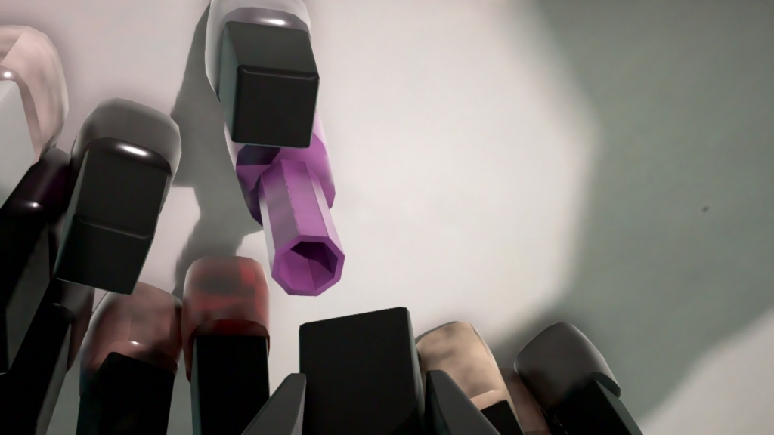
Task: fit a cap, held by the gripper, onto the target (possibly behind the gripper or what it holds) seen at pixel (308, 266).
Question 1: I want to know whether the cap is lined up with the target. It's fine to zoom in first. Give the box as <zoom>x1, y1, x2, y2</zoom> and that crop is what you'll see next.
<zoom>190, 145, 480, 435</zoom>
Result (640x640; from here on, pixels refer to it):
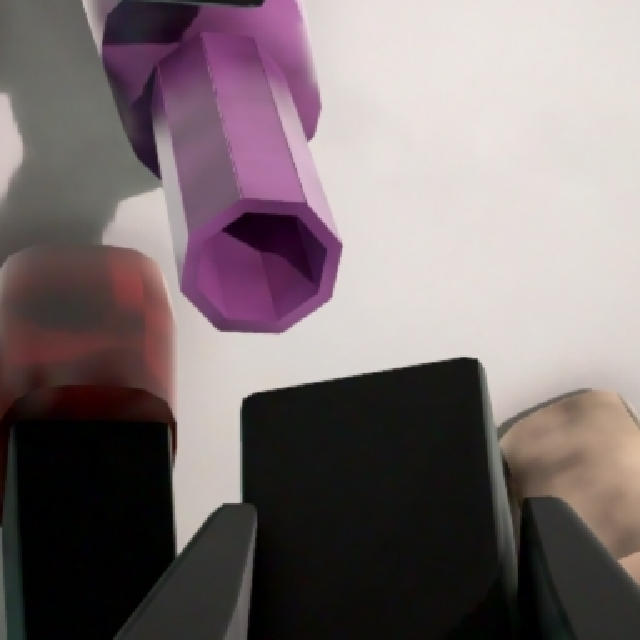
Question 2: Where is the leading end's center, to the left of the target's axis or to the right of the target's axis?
Right
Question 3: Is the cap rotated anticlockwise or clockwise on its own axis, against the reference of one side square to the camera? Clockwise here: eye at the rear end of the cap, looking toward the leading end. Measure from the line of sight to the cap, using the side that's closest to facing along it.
Anticlockwise
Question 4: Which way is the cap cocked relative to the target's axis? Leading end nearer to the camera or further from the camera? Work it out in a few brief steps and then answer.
If it were straight, the cap would be seen about 41° from end-on
It's seen about 39° from end-on
Its rear end leans 41 - 39 = 2° nearer to the camera, so its leading end points further from the camera
Answer: Further
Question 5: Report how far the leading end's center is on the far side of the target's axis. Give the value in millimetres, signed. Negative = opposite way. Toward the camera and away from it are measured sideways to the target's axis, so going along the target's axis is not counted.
+7.7
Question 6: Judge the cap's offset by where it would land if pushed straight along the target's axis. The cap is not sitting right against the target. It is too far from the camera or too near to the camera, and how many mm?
Too far from the camera, by 7.7 mm.
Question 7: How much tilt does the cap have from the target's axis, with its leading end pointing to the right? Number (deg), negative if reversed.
+9
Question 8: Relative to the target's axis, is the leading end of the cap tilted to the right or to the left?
Right
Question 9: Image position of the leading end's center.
(380, 471)
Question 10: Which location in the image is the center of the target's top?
(260, 268)
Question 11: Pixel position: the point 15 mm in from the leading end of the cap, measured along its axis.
(388, 603)
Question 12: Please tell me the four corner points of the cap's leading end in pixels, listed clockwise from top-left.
(235, 395), (482, 353), (515, 542), (285, 581)
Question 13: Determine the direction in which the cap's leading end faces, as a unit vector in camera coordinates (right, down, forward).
[-0.07, -0.46, 0.89]
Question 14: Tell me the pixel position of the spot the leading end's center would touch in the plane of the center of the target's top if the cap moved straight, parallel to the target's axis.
(333, 319)
